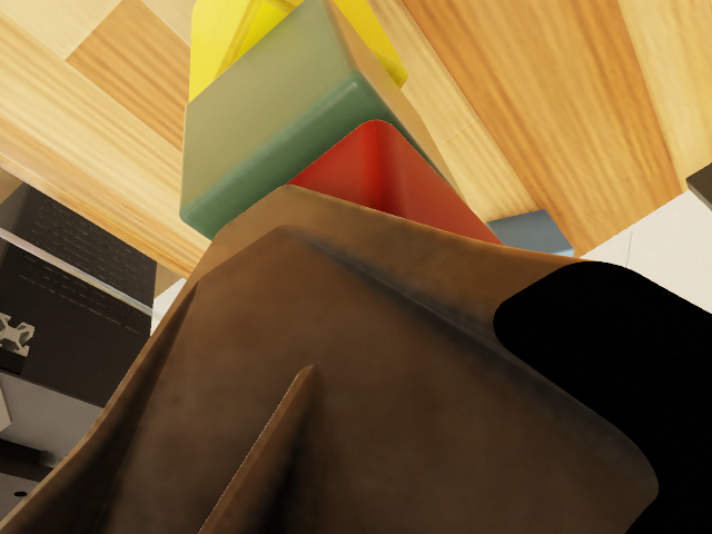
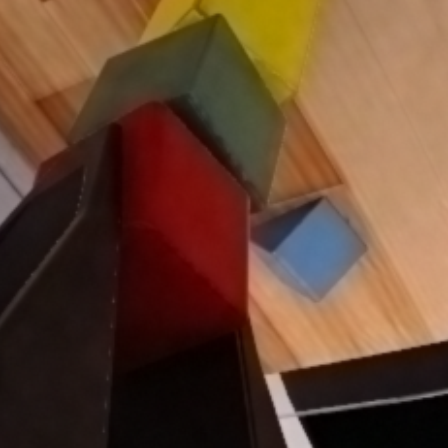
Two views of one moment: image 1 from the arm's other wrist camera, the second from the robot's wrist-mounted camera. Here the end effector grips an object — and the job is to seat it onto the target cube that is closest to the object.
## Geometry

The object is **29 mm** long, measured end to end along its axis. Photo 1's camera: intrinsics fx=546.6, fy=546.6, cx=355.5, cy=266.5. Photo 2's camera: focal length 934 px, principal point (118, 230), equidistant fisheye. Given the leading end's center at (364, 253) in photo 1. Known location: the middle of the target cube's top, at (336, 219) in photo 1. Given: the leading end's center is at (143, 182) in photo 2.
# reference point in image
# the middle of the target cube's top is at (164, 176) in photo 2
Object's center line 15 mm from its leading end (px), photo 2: (135, 242)
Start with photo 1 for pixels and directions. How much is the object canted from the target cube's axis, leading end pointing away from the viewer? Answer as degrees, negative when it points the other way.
3
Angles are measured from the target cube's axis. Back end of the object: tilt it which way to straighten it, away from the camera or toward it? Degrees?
Away from the camera, 3°
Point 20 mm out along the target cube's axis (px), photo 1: (366, 336)
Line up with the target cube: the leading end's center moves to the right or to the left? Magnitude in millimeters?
2 mm left
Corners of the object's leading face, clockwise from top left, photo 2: (30, 166), (157, 93), (255, 198), (131, 257)
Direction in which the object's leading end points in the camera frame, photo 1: [-0.01, -0.69, 0.72]
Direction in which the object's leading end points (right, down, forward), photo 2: [0.10, -0.72, 0.69]
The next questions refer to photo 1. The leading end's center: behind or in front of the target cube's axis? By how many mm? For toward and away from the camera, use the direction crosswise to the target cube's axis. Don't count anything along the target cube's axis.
3 mm behind
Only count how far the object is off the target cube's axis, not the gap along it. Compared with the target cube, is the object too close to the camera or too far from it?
Too far
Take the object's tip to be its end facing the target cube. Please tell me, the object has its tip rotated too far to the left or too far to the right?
Too far to the right.
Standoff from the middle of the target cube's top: 5 mm
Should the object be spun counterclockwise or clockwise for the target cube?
Clockwise
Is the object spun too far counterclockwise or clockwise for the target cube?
Counterclockwise
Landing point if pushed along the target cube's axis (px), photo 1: (357, 228)
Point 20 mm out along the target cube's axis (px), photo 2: (136, 250)
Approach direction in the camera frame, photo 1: [-0.19, -0.69, 0.69]
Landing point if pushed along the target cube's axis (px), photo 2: (150, 165)
